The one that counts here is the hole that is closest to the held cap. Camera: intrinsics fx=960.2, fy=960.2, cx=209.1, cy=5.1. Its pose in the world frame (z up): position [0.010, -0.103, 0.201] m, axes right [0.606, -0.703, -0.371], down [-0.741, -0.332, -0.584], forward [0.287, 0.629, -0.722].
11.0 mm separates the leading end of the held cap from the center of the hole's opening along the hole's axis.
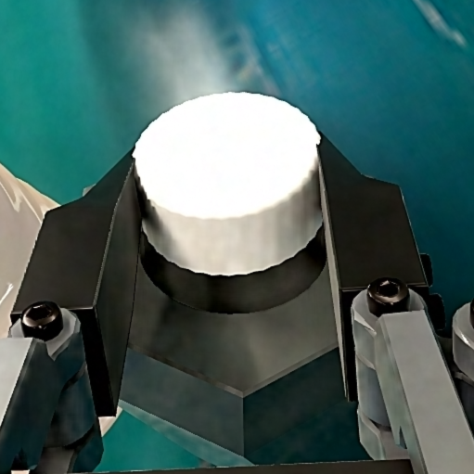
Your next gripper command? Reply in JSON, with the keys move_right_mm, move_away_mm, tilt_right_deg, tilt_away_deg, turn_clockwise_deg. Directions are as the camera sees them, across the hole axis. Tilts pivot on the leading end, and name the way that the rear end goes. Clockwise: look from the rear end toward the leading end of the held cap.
{"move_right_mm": -0.1, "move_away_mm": 1.9, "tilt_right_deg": 5, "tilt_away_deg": 2, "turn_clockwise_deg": 0}
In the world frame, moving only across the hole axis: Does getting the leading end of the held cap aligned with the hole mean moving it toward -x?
No
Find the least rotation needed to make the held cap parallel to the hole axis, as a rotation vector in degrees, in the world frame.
[2, 5, -1]
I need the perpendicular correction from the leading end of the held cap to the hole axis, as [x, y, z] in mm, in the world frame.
[1.1, 1.4, -0.6]
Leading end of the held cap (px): (233, 206)
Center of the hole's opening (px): (233, 241)
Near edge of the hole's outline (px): (234, 314)
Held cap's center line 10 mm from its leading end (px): (228, 167)
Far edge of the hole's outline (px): (232, 179)
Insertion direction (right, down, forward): [0.03, 0.87, 0.49]
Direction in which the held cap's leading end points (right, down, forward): [0.11, 0.85, 0.51]
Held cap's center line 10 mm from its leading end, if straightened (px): (232, 166)
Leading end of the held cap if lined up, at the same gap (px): (232, 199)
